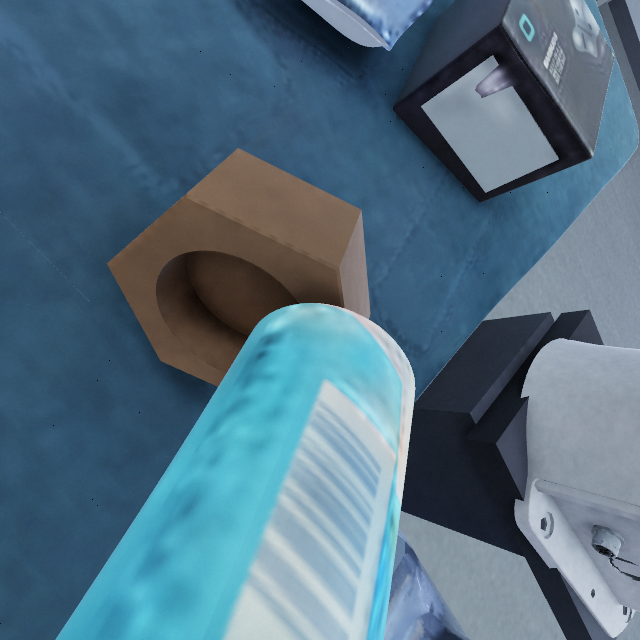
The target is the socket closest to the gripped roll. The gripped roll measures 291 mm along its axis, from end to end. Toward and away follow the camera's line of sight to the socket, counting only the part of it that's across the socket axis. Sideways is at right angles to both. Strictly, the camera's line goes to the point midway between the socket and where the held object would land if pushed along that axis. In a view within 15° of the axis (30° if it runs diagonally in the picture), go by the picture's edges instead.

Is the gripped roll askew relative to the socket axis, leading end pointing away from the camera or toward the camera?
Away
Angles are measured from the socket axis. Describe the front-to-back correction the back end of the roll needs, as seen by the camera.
Leaning away from the camera
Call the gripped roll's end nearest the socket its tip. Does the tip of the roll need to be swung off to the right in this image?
No.
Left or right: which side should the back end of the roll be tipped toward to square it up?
Right
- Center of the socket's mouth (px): (232, 323)
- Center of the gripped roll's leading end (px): (330, 371)
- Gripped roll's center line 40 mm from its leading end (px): (278, 513)
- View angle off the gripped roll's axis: 45°
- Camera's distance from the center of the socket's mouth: 12.5 cm
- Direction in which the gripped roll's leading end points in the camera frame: [0.27, -0.58, 0.77]
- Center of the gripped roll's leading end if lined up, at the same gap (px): (217, 348)
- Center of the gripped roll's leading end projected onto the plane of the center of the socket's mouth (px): (339, 344)
